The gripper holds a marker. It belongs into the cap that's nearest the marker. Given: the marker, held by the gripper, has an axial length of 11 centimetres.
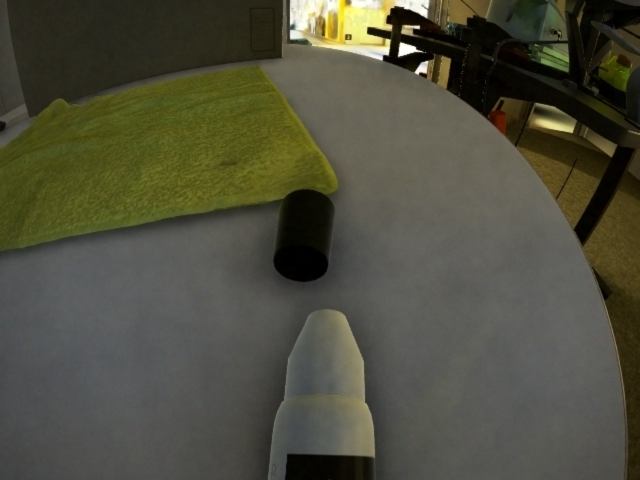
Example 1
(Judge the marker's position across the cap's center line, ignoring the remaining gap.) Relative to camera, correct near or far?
Far
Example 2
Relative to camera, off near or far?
Near
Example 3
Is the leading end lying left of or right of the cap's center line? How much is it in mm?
Right, 7 mm
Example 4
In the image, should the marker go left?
Yes
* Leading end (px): (326, 319)
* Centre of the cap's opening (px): (300, 263)
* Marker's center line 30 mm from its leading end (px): (322, 467)
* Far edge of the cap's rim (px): (300, 280)
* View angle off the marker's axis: 58.5°
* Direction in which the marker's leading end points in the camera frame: [0.04, -0.68, 0.73]
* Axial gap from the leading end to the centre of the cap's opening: 21 mm
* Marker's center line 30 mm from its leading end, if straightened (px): (320, 467)
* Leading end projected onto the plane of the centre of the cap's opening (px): (329, 250)
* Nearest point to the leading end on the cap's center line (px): (292, 330)
